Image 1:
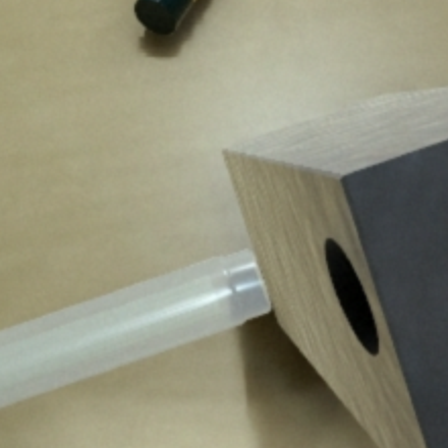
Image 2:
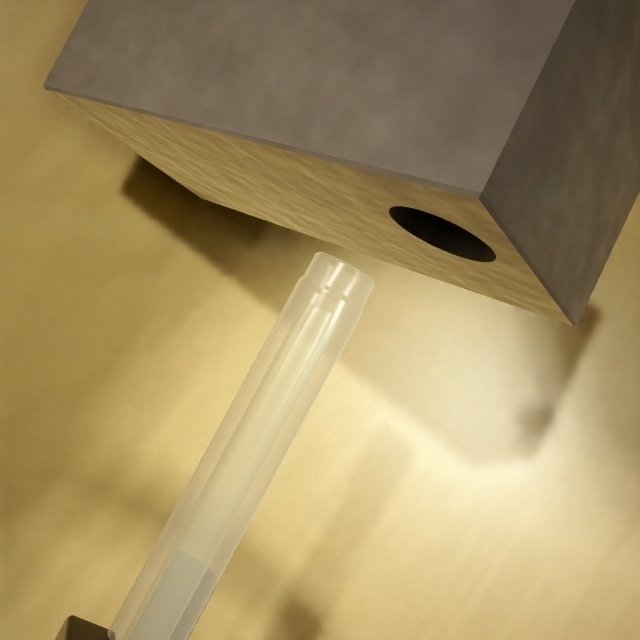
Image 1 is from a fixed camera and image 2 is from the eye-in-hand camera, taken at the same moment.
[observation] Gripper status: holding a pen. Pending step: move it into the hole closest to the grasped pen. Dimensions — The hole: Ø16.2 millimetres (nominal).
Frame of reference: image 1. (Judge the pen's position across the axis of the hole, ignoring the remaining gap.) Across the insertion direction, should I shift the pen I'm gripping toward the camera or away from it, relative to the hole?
I should shift it toward the camera.
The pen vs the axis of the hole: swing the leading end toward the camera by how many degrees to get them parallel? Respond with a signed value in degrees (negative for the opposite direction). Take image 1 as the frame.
-2.4
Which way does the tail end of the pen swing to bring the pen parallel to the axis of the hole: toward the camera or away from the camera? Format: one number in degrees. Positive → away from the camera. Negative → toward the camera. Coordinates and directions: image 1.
-2.4
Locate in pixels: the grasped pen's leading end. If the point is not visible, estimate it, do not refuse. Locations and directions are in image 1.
(260, 279)
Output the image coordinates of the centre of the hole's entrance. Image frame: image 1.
(350, 295)
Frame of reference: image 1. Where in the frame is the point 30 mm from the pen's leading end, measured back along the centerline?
(64, 346)
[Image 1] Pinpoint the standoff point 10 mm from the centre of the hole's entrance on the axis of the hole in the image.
(280, 321)
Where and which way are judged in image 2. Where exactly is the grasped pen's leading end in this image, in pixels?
(346, 267)
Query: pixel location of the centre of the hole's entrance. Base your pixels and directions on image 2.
(441, 235)
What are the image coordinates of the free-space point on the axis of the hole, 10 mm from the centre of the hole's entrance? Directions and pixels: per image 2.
(410, 299)
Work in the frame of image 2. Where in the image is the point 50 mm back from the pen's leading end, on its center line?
(176, 580)
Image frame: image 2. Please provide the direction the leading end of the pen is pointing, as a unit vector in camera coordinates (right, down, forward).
[0.47, -0.88, 0.04]
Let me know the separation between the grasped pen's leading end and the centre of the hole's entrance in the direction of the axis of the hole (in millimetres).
10 mm
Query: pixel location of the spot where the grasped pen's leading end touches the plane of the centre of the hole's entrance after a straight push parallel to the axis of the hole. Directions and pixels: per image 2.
(375, 208)
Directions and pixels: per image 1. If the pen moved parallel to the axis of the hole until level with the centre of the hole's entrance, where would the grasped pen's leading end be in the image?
(321, 257)
